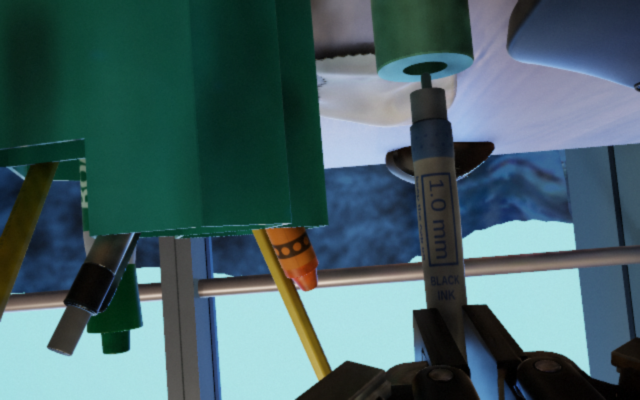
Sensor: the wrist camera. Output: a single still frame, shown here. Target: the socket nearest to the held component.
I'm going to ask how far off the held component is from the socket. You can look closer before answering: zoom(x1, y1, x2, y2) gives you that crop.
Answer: zoom(340, 20, 520, 200)
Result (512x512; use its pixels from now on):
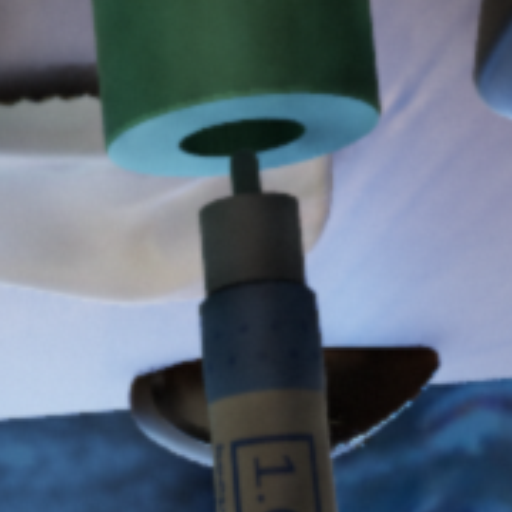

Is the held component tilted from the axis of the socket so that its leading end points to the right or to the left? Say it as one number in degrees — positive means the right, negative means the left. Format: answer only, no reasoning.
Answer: 0.3

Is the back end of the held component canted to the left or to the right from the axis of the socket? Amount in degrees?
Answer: 0.3° left

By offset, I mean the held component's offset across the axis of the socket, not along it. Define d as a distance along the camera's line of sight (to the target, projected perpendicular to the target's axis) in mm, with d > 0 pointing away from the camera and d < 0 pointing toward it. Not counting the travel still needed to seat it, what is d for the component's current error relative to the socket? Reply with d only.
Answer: -3.1

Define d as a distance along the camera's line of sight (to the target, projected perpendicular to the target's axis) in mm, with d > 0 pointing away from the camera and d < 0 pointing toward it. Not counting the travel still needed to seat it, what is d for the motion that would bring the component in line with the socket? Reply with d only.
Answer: 3.1

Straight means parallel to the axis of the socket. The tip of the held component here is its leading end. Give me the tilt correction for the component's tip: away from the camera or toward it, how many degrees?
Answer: Toward the camera, 3.7°

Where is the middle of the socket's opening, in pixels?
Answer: (241, 138)

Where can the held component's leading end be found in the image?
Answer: (242, 148)

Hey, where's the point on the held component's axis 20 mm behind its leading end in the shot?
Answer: (259, 334)

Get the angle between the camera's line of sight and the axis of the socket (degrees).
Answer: 74.1

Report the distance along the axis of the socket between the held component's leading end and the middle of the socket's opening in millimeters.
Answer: 2.0 mm

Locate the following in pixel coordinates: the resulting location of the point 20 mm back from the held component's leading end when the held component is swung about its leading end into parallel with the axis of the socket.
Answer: (260, 336)

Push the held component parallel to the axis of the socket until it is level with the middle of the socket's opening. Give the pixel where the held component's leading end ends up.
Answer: (241, 130)

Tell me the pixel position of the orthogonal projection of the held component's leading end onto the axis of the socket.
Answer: (243, 156)
